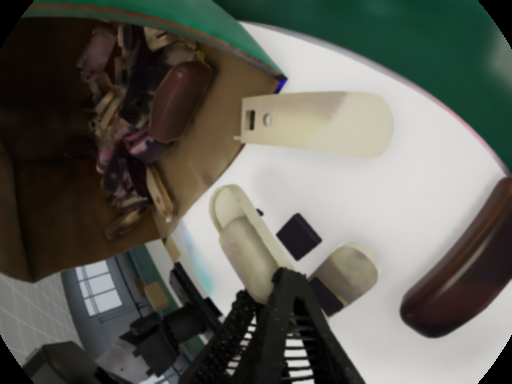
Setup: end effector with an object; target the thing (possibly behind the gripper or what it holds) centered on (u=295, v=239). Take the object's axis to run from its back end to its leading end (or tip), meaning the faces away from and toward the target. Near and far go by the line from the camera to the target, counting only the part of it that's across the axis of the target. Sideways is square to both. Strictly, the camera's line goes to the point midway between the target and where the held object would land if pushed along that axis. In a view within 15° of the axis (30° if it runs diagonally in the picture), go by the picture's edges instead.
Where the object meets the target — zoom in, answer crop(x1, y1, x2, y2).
crop(130, 120, 390, 380)
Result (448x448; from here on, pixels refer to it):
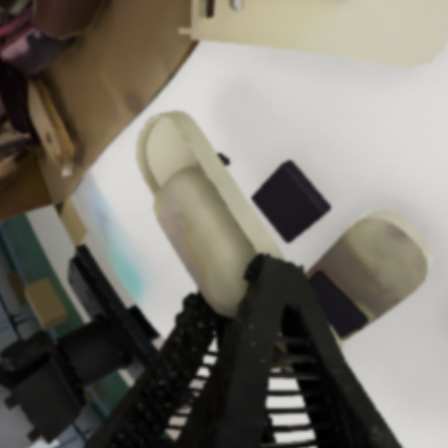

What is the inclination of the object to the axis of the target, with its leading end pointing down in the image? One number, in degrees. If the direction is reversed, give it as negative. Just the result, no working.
0

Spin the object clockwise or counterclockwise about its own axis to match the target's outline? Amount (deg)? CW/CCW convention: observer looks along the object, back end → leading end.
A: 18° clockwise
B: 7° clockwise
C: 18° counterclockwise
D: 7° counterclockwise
D

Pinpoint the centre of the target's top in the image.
x=284, y=205

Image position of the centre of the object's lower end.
x=238, y=250

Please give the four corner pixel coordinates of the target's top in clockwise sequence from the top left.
x=281, y=162, x=325, y=215, x=287, y=245, x=248, y=197

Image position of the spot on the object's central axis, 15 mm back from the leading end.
x=207, y=270

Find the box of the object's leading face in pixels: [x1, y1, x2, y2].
[151, 112, 338, 372]

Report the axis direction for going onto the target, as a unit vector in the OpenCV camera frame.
[0.68, -0.18, 0.71]

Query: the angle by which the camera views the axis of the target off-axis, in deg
40°

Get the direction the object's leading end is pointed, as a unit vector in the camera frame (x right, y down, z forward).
[0.68, -0.19, 0.71]

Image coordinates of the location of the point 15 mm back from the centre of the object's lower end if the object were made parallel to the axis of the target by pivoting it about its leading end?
x=207, y=270

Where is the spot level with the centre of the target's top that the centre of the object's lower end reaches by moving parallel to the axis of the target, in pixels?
x=290, y=214
